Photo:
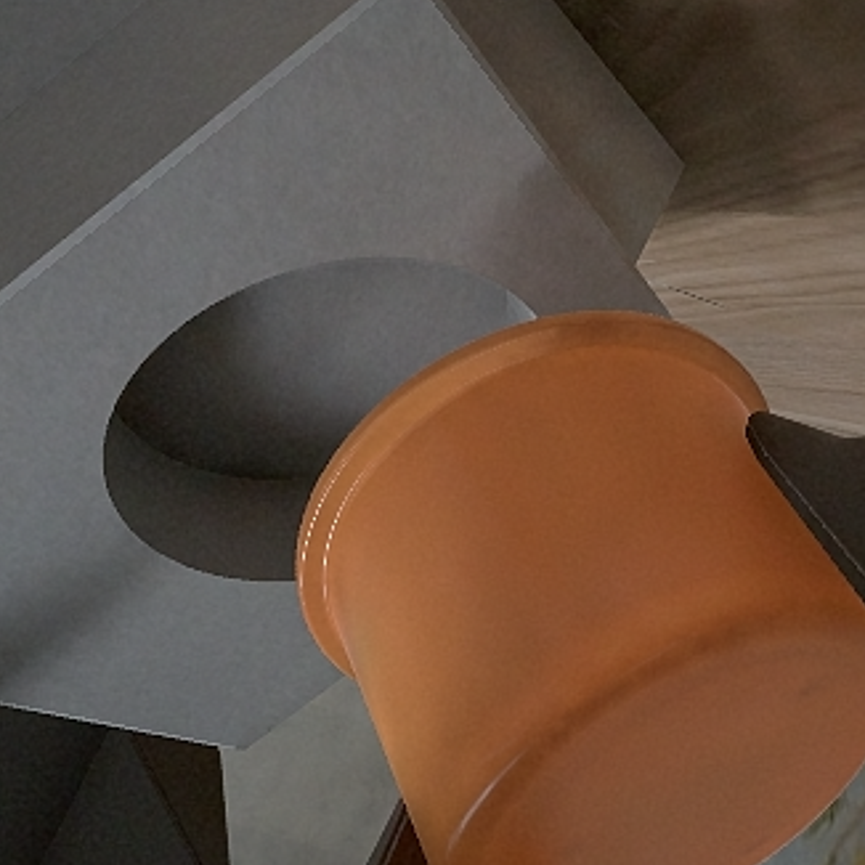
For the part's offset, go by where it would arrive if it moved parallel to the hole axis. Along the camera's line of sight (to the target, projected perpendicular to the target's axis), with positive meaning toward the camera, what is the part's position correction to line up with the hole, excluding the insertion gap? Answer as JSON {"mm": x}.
{"mm": -5}

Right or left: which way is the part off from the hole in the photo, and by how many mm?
Right, 20 mm

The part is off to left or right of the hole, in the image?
Right

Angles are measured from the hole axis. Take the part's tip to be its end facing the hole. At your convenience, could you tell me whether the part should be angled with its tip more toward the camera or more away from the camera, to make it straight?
Toward

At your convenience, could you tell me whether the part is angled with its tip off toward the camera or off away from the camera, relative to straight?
Away

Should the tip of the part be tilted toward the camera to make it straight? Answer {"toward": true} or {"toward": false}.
{"toward": true}
